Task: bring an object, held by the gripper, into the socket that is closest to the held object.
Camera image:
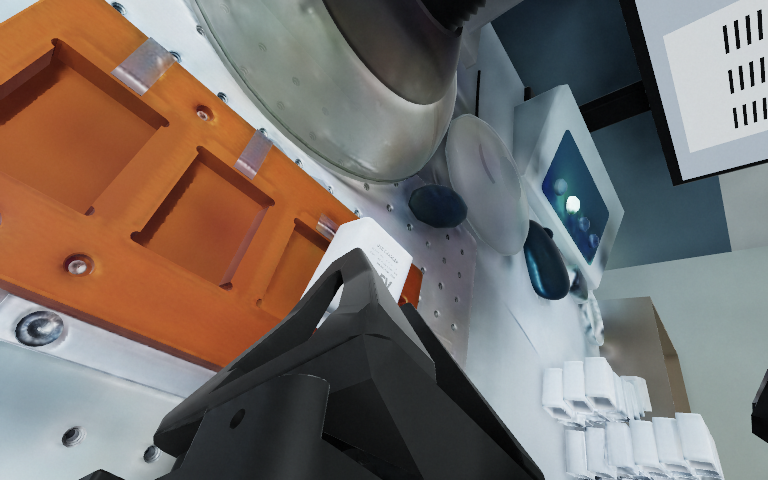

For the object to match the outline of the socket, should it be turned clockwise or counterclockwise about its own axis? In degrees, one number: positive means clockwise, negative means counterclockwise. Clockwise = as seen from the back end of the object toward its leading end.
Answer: -4
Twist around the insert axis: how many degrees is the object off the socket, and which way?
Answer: 4°, clockwise
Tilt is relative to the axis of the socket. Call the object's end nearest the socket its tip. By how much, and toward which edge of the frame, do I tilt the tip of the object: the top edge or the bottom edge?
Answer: 3° toward the bottom edge
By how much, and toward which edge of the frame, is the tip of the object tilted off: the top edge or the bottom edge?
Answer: 3° toward the top edge
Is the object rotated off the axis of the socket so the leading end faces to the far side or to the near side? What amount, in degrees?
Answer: Far side, 6°
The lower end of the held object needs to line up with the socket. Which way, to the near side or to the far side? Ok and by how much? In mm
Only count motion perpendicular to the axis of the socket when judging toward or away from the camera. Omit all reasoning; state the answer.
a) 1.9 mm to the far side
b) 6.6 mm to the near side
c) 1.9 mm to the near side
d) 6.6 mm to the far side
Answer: b
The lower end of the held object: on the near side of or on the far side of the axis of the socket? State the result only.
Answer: Far side
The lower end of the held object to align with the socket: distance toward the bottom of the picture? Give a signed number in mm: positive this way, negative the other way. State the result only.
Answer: -6.6
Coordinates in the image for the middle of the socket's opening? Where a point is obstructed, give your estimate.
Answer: [309, 278]
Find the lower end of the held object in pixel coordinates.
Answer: [342, 285]
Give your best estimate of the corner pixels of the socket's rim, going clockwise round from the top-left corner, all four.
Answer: [295, 215], [350, 257], [323, 342], [254, 306]
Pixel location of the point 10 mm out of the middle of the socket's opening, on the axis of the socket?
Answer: [322, 274]
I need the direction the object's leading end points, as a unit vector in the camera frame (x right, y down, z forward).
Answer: [-0.69, 0.16, 0.70]
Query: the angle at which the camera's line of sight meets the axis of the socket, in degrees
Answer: 38°
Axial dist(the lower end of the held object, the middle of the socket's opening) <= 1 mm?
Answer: No
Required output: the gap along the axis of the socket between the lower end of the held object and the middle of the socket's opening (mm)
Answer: 14.5 mm
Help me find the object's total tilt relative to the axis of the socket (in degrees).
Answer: 7°
